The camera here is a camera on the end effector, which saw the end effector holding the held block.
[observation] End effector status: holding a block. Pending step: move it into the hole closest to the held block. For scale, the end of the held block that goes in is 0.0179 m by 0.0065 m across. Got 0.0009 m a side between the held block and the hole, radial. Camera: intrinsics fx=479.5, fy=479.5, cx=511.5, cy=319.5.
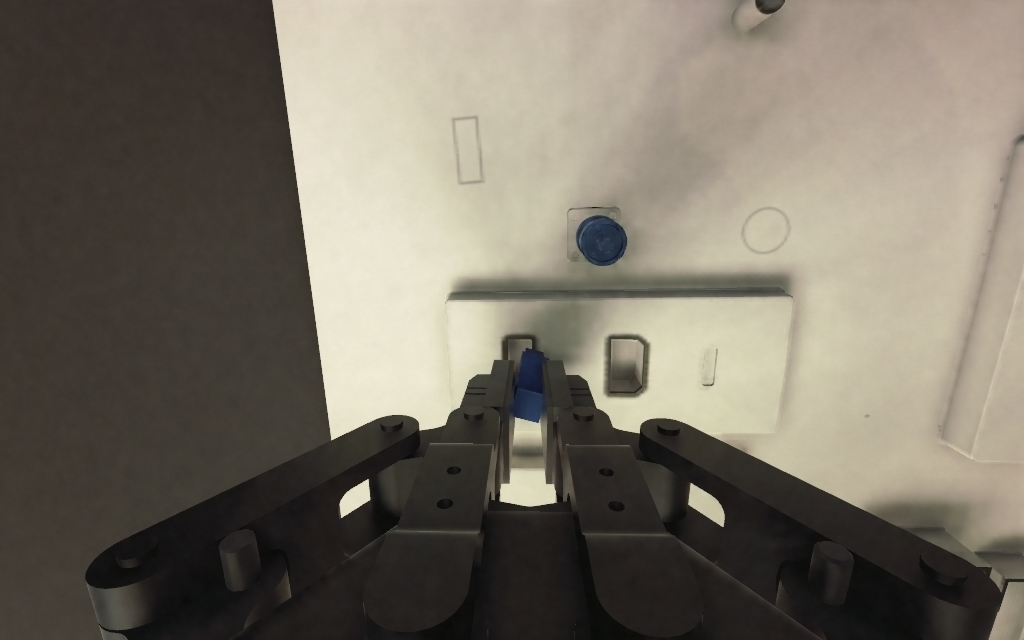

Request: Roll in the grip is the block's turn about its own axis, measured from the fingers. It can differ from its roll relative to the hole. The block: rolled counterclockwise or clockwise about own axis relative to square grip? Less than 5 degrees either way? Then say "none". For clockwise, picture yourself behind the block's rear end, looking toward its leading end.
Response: Clockwise
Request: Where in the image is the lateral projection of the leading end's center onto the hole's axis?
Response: (520, 367)
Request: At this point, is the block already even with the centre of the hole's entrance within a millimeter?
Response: Yes
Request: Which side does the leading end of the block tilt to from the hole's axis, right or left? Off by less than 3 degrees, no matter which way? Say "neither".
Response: neither
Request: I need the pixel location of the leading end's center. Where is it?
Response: (528, 373)
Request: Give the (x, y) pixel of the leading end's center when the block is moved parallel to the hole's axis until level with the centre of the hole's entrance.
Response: (528, 372)
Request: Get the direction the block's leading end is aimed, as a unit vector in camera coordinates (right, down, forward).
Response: [0.03, -0.26, 0.96]
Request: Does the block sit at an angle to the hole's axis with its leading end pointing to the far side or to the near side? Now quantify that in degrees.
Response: 1 degree to the far side
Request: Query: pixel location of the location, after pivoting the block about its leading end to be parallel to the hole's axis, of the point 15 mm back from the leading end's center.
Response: (528, 390)
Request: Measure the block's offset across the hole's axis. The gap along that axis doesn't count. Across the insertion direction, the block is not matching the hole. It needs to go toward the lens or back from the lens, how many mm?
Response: Toward the lens, 1.9 mm.
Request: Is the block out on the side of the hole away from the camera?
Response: Yes
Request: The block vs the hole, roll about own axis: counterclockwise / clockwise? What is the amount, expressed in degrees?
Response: 14 degrees clockwise
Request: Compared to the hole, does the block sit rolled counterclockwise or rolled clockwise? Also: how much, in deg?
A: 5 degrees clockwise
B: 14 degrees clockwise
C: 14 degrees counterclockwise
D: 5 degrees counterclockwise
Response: B
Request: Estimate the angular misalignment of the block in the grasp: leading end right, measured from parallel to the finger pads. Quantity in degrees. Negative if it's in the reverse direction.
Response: 0
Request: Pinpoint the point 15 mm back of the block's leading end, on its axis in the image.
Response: (528, 390)
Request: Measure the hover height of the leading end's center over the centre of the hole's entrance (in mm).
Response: 0.7
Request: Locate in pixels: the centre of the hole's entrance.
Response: (520, 366)
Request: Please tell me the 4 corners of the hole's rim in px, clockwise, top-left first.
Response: (507, 340), (532, 340), (532, 392), (508, 392)
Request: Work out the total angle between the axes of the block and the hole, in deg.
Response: 1
